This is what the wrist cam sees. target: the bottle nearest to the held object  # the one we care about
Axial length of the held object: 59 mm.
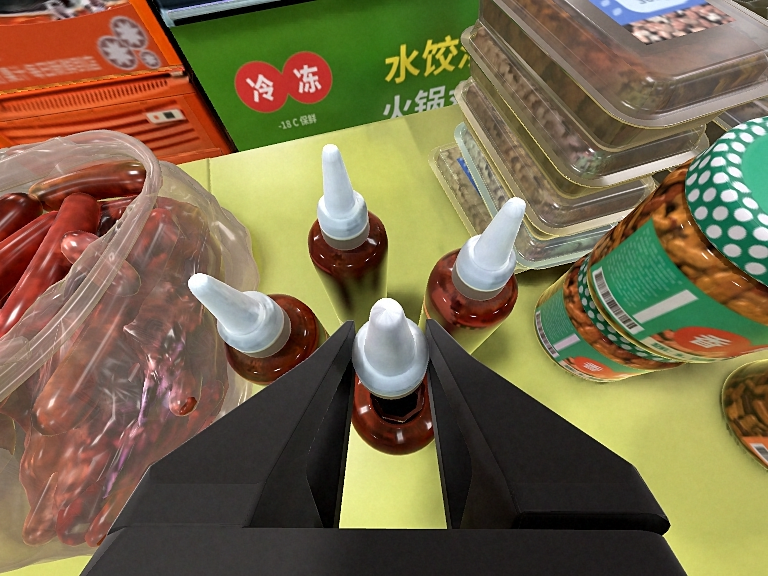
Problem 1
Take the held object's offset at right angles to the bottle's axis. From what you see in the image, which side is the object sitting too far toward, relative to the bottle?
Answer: The left
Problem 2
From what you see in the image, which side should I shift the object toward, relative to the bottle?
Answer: The right
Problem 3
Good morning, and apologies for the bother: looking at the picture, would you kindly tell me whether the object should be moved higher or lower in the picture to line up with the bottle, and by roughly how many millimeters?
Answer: Lower, by 10.2 mm
